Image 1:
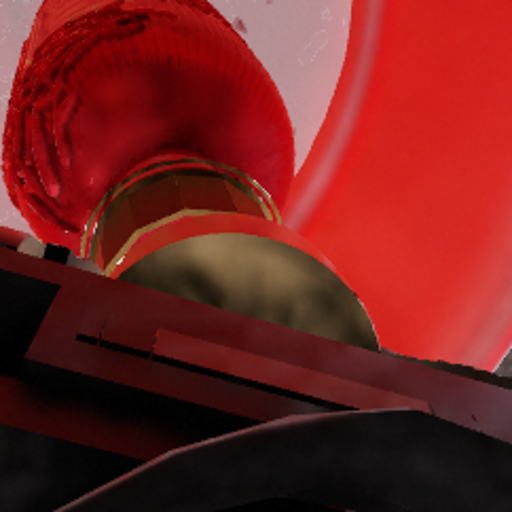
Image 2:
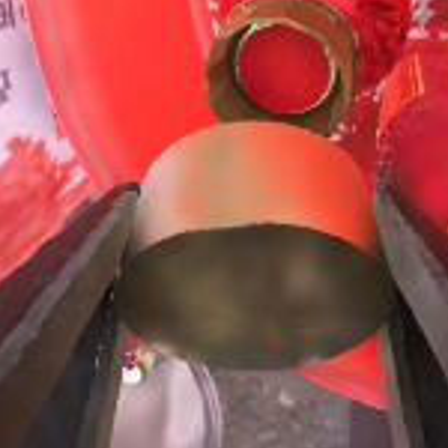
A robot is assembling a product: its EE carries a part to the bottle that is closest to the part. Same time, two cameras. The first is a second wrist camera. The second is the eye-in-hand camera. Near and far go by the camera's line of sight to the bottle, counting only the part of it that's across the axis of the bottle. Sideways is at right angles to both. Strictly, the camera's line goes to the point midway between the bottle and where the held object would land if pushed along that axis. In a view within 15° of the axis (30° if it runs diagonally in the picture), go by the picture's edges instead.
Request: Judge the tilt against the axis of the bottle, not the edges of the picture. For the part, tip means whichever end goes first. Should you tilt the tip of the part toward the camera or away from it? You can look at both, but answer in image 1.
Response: toward

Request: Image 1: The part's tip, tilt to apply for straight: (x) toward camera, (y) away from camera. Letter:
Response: x

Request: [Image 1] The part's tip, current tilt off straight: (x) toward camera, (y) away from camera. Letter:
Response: y

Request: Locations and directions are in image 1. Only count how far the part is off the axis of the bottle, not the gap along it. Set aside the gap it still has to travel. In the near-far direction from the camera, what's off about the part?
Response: It's too near the camera.

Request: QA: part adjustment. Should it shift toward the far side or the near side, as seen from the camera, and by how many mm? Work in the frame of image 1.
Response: Far side, 10.6 mm

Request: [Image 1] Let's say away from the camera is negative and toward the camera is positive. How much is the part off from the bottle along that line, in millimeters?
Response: +10.6 mm

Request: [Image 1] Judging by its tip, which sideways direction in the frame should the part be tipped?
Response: Left

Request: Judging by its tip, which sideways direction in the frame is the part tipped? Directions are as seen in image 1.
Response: Right
